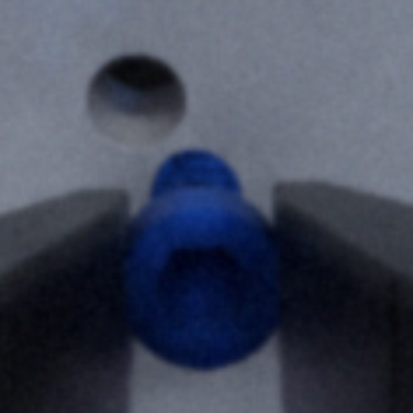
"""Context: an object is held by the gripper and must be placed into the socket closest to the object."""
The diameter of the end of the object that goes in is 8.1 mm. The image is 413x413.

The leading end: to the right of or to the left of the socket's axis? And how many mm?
right, 6.4 mm
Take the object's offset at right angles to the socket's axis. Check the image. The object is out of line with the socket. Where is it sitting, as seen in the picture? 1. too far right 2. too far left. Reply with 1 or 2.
1
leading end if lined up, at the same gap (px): (129, 138)
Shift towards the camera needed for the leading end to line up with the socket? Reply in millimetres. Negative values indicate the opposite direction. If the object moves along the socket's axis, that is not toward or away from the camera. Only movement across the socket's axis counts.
+4.4
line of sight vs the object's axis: 16°
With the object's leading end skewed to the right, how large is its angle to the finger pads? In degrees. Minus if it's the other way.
-2
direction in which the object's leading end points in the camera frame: [-0.07, -0.12, 0.99]
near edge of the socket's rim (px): (141, 56)
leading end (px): (196, 191)
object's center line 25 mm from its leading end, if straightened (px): (185, 331)
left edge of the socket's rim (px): (86, 96)
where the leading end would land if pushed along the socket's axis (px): (199, 153)
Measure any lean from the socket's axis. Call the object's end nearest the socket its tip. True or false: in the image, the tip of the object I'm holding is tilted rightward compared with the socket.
False
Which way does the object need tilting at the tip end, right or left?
Right
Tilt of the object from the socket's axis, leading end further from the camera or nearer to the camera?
further
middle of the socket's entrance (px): (135, 102)
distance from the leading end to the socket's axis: 7.8 mm
